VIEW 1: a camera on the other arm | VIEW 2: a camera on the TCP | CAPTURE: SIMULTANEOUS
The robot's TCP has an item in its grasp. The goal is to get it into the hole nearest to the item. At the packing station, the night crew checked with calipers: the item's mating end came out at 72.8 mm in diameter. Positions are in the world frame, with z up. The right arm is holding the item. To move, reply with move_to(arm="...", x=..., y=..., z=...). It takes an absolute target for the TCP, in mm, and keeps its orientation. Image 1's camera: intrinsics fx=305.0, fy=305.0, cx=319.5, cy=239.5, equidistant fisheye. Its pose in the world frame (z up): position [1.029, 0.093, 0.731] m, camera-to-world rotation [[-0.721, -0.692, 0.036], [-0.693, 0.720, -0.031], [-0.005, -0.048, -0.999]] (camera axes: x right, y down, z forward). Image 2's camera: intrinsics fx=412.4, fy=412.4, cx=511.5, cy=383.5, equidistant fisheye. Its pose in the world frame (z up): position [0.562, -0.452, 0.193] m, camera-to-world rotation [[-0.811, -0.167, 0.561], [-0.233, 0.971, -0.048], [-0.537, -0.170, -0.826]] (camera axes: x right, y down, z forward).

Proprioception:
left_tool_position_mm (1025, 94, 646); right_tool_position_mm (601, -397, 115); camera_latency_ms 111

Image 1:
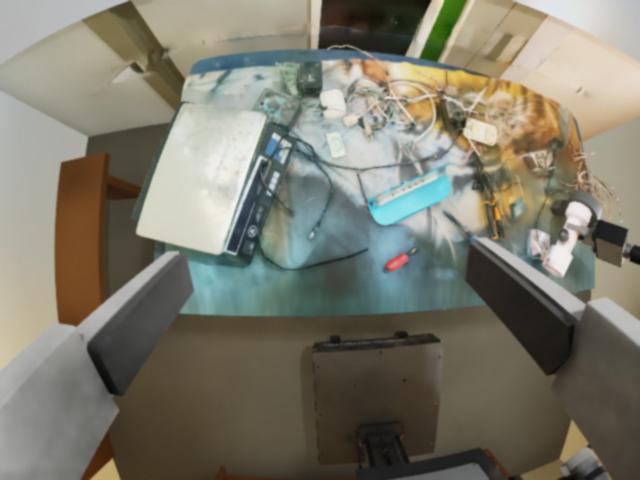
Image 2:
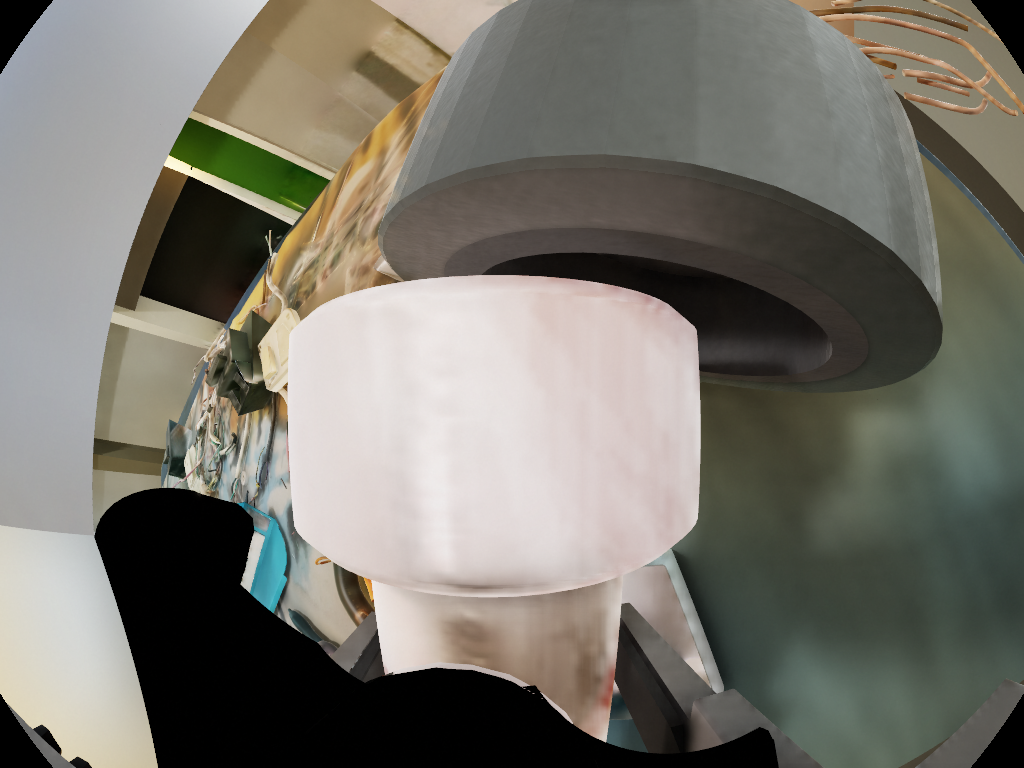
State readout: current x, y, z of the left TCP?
(1025, 94, 646)
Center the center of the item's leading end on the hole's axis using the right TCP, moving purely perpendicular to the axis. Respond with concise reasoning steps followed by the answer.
Now at (601, -397, 115)
Move by (-24, 0, -21)
x: 601 - 24 = 577
y: -397 + 0 = -397
z: 115 - 21 = 94
=> move_to(arm="right", x=577, y=-397, z=94)
